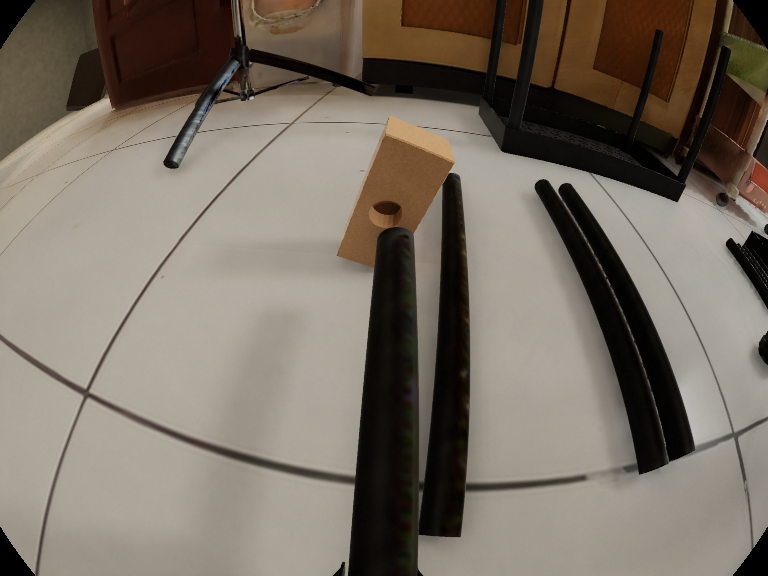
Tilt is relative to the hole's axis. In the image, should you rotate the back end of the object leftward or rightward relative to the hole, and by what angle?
Leftward, 2°
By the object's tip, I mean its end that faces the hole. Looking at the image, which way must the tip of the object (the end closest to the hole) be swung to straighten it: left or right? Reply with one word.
right
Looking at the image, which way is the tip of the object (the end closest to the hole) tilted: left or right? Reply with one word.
left
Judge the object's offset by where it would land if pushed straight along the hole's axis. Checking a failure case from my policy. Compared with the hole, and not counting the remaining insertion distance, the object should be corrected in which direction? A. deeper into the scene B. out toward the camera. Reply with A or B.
A
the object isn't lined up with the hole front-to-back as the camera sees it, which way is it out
forward, toward the camera
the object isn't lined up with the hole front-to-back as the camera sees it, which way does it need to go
back, away from the camera
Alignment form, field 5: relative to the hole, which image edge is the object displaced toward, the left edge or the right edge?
Right edge
